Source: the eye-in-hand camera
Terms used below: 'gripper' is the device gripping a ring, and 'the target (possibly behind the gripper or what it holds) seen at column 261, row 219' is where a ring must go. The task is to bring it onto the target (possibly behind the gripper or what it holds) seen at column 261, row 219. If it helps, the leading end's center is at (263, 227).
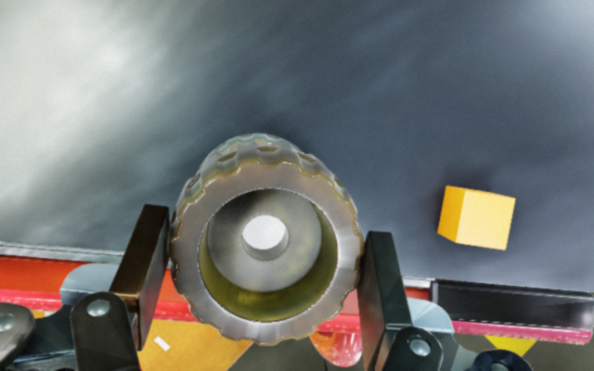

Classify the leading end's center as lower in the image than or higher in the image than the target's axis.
Lower
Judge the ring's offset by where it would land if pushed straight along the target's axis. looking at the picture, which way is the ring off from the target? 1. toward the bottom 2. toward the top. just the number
1
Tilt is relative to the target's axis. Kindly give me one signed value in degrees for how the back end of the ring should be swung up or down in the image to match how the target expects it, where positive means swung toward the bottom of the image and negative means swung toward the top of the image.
-4°
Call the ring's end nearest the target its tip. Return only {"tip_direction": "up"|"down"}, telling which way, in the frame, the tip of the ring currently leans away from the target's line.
{"tip_direction": "up"}
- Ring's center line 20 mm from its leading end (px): (266, 244)
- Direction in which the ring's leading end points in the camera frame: [-0.11, -0.19, 0.97]
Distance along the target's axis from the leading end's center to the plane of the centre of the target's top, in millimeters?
Unclear when looking along the axis: probably 0 to 11 mm. A side view would settle it.
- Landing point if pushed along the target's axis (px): (262, 226)
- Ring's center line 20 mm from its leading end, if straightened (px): (266, 240)
